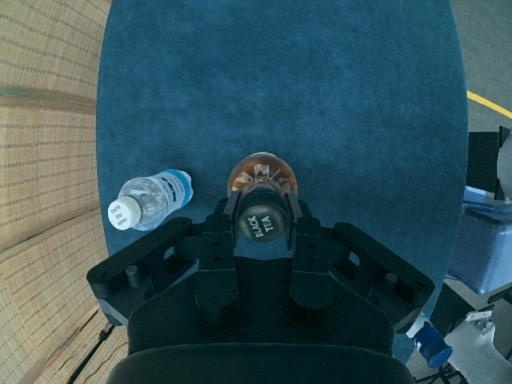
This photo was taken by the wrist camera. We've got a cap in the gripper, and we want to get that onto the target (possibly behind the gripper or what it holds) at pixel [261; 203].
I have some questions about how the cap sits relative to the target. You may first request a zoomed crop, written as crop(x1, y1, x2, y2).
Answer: crop(210, 160, 310, 260)
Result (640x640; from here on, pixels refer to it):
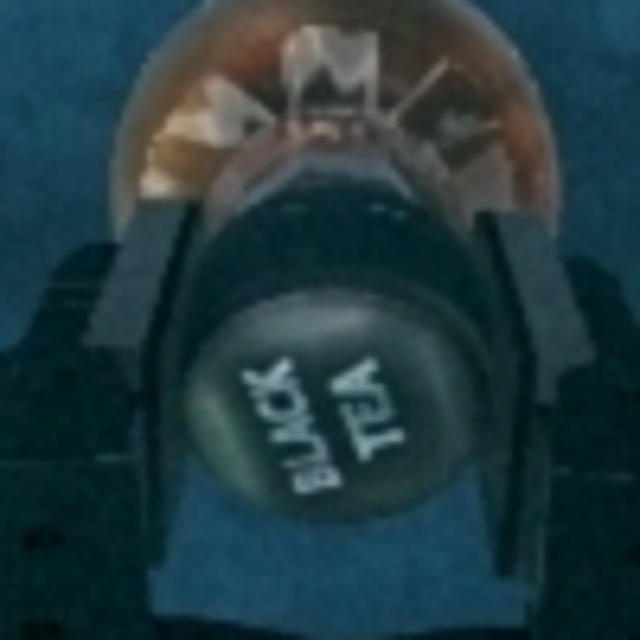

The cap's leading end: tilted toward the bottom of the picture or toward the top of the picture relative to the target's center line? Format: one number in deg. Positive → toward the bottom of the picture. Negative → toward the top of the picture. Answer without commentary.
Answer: -21

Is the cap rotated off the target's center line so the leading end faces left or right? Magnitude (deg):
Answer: 0 deg
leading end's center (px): [337, 312]
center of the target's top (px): [332, 279]
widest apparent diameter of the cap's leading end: 302 px
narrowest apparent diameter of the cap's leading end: 244 px
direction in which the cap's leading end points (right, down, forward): [0.03, -0.53, 0.85]
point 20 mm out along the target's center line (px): [330, 329]
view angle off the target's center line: 14 deg

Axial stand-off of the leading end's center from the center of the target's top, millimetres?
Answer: Unclear from nearly end-on: about 0 to 16 mm. A look from the side would settle it.
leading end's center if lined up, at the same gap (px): [331, 310]
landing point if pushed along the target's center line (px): [337, 281]
